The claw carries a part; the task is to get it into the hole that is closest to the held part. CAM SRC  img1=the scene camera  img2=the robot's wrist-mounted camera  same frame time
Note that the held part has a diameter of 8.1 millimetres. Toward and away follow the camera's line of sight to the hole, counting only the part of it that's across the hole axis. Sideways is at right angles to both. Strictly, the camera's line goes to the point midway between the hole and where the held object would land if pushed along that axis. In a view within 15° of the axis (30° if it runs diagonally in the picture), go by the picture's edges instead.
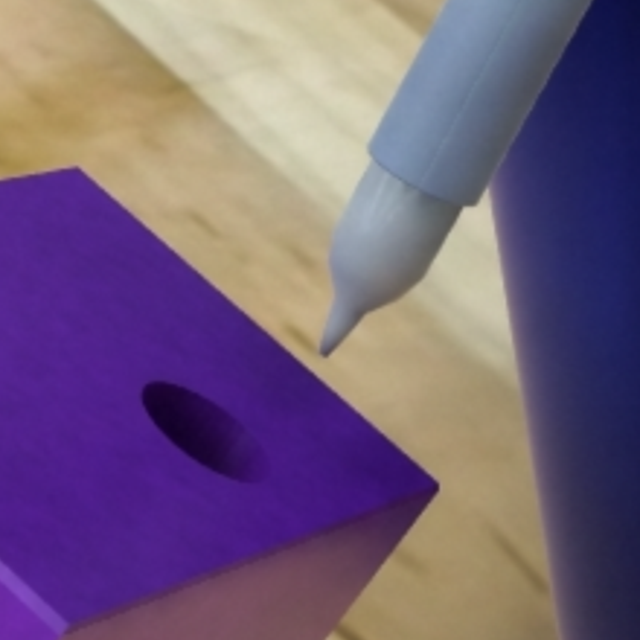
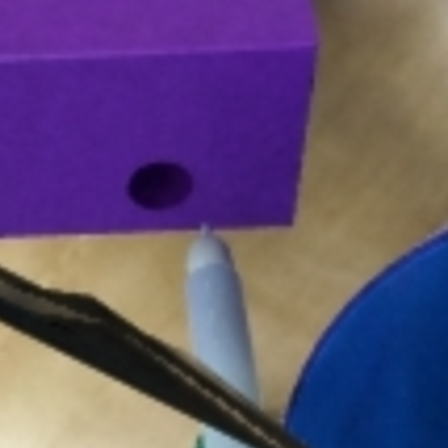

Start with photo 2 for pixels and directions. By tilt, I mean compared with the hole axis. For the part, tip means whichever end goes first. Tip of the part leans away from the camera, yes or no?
Yes

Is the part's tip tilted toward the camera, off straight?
No.

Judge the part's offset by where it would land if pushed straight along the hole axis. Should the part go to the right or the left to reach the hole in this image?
The left

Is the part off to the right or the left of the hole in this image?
The right

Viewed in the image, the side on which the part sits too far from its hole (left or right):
Right

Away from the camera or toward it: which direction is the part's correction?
Toward the camera.

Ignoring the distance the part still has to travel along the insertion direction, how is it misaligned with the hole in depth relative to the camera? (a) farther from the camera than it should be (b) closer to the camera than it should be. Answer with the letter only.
a
